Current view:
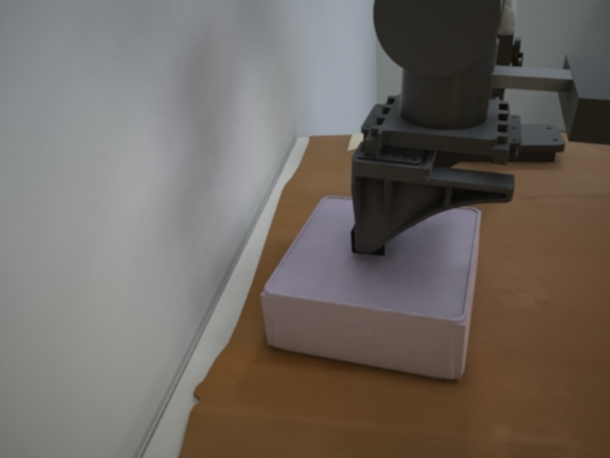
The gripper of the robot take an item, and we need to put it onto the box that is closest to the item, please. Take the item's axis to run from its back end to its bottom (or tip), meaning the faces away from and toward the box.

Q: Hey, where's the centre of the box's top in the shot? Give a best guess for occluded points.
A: (380, 247)
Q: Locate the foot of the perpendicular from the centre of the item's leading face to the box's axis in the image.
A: (380, 243)
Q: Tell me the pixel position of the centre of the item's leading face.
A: (374, 238)
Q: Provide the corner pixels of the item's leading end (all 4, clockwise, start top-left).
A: (365, 221), (396, 223), (384, 257), (351, 253)
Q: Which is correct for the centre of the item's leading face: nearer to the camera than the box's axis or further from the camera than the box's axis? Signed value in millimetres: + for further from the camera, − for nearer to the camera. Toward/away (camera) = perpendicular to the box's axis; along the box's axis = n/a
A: 8.1
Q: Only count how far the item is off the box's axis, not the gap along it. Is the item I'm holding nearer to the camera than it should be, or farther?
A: It's farther than it should be.
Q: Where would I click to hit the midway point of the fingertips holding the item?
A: (371, 232)
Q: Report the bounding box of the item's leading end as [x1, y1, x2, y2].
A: [351, 221, 396, 257]
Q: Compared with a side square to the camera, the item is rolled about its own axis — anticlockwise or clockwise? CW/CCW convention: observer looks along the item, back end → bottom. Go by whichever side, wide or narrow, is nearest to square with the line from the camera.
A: clockwise
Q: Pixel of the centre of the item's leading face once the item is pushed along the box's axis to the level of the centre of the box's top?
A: (374, 241)
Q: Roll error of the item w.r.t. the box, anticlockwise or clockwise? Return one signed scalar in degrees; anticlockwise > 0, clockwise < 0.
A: 1
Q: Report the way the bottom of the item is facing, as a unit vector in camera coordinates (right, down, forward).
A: [0.09, 0.86, 0.50]
